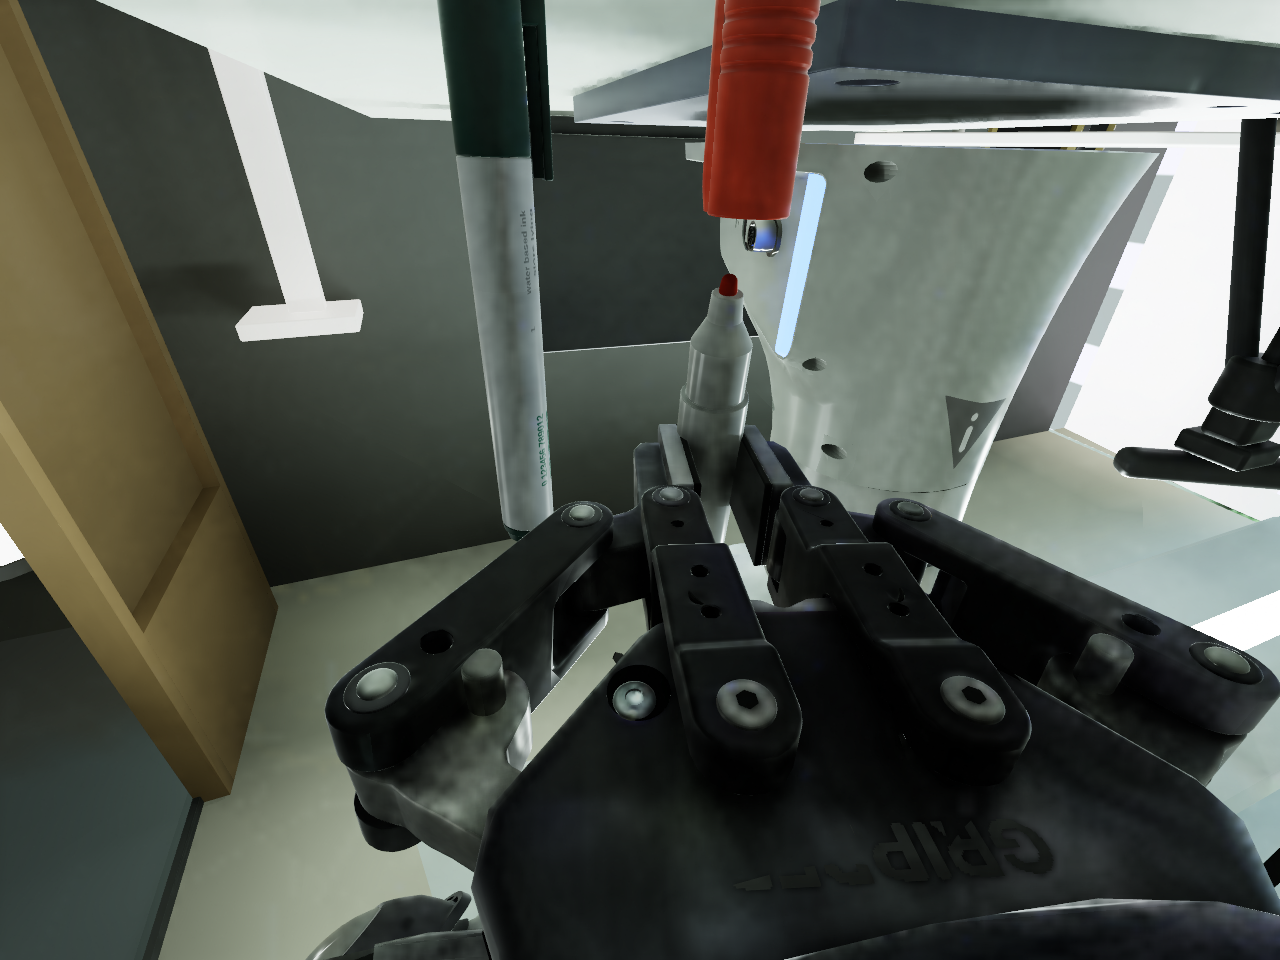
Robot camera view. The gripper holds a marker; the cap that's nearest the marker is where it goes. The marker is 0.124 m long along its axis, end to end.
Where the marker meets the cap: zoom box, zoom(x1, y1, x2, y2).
zoom(580, 150, 850, 420)
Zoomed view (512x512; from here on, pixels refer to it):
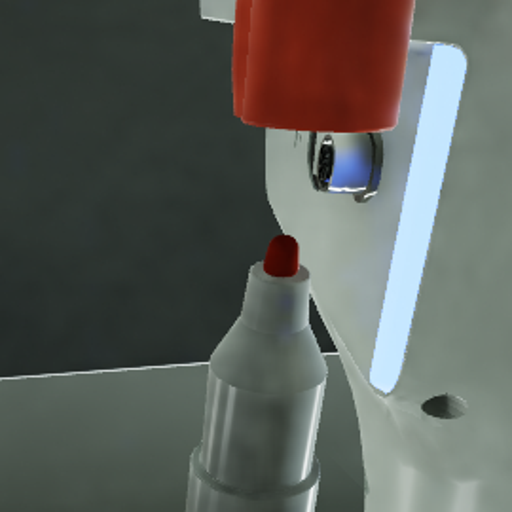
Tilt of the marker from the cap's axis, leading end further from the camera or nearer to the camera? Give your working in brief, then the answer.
Leading end at x=285, y=236
30 mm back along its center line: x=255, y=461
If it were straight, that would be at x=263, y=482
The difference has a component of 16.2 px further from the camera
At about 2.94 px/mm, that's 16.2 / 2.94 = 5.5 mm
Its rear end leans asin(5.5 / 30) = 11° that way, so its leading end points nearer to the camera
Final answer: nearer
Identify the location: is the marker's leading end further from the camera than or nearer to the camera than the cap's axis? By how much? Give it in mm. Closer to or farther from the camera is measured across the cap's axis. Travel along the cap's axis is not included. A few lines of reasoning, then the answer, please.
Leading end at x=285, y=236, cap at x=317, y=123
Gap along the axis ≈ 11.6 mm
Pushed straight in, it lands at x=294, y=123
Its miss has a component of 1.5 px nearer to the camera
Scale that way ≈ 0.93 px/mm
Offset = 1.5 / 0.93 = 1.6 mm
Final answer: 1.6 mm nearer
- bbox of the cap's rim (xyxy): [250, 116, 386, 130]
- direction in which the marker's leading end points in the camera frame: [0.02, -0.75, -0.66]
